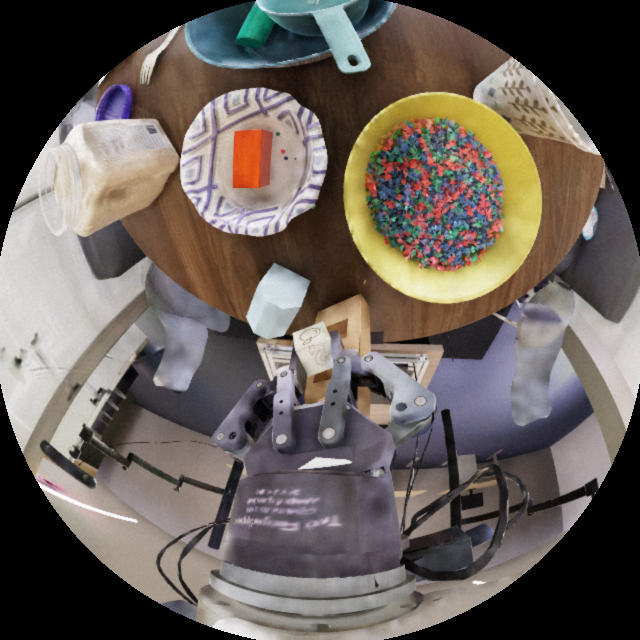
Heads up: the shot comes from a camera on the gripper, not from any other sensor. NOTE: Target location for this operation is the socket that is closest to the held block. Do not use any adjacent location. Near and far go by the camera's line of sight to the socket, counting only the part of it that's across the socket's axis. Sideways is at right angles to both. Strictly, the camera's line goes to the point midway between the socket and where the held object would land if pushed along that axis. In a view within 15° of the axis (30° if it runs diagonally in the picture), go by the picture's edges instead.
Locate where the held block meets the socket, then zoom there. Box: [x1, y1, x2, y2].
[280, 310, 380, 410]
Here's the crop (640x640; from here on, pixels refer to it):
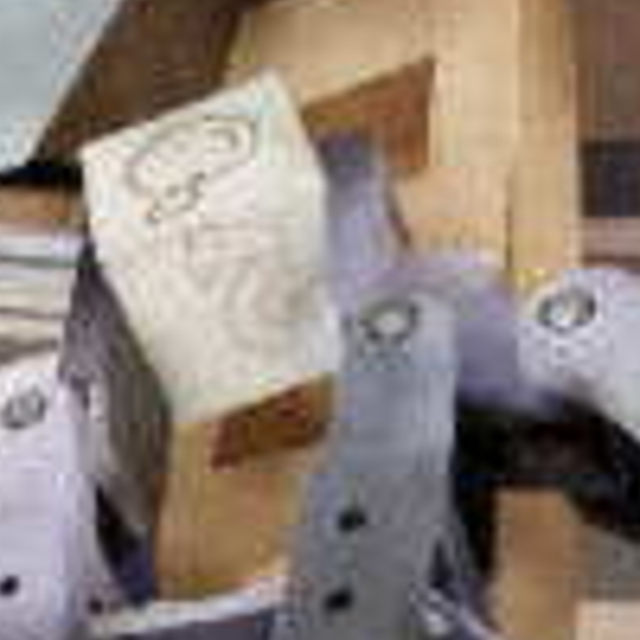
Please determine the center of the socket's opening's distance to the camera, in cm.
21.1 cm
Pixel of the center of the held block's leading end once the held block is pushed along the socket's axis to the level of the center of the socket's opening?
(307, 375)
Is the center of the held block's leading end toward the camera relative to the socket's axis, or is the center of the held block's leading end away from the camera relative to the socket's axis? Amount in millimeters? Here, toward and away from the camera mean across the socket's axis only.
toward, 1 mm
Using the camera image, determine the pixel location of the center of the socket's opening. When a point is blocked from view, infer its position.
(315, 362)
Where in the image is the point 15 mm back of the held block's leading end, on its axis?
(229, 246)
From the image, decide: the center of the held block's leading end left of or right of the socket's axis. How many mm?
left, 2 mm
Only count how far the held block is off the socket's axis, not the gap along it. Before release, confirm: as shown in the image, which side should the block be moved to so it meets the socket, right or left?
Right
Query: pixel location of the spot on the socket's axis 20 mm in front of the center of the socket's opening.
(240, 277)
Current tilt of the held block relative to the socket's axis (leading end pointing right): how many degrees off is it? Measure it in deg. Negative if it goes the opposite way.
-15
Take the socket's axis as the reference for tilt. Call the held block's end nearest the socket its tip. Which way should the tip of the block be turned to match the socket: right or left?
Right
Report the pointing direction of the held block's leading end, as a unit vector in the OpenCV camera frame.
[0.32, 0.83, 0.46]
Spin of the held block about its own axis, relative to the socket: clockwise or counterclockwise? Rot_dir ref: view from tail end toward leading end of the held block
counterclockwise
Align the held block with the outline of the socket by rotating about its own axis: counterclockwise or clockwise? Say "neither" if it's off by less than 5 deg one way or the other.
clockwise
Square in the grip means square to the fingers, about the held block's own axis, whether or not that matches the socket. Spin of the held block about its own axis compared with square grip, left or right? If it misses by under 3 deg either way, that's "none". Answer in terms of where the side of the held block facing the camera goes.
right
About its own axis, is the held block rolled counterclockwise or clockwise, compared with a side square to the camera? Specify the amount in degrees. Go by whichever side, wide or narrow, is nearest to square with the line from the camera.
clockwise, 4 deg
